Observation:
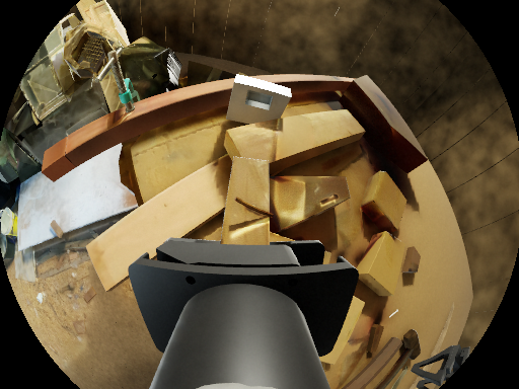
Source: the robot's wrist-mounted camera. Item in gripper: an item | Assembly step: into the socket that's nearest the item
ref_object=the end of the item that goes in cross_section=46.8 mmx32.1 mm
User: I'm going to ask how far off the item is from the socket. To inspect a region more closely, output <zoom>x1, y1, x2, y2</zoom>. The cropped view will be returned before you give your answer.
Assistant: <zoom>160, 60, 380, 280</zoom>
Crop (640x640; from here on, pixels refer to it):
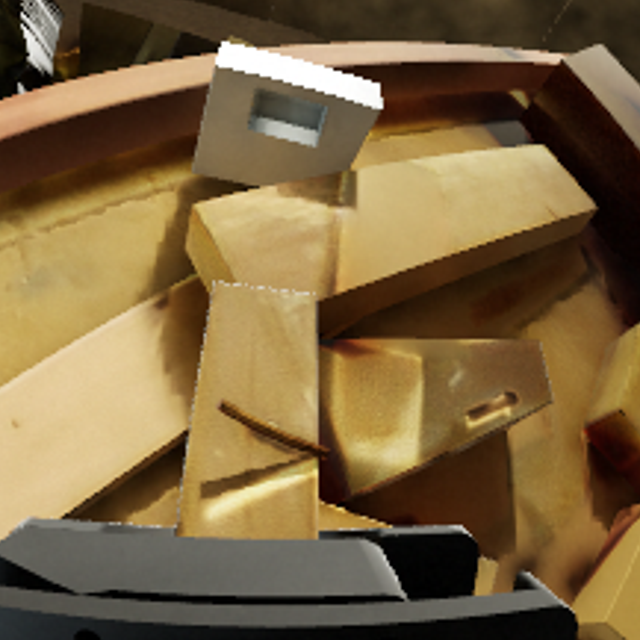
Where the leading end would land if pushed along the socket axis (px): (287, 117)

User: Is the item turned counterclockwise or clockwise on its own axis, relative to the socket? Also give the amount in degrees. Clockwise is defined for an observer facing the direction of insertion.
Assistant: 9 degrees counterclockwise

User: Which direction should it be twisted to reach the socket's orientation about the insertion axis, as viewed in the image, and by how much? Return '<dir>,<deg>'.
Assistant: clockwise,9
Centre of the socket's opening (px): (287, 118)
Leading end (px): (265, 312)

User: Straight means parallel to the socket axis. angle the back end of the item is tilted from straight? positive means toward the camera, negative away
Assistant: +13°

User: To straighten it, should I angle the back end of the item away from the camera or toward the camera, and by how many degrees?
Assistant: Away from the camera, 13 degrees
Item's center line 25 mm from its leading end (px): (260, 356)

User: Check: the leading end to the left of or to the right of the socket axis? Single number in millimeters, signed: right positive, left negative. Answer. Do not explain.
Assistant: 0.1

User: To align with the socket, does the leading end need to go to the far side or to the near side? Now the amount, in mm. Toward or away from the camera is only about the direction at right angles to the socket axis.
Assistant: Unclear from this view: somewhere between 5.0 mm to the near side and 5.0 mm to the far side. A closer look or another angle would help.
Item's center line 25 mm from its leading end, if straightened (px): (260, 363)
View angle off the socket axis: 37 degrees
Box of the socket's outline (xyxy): [247, 87, 327, 146]
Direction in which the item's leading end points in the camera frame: [0.04, -0.80, 0.59]
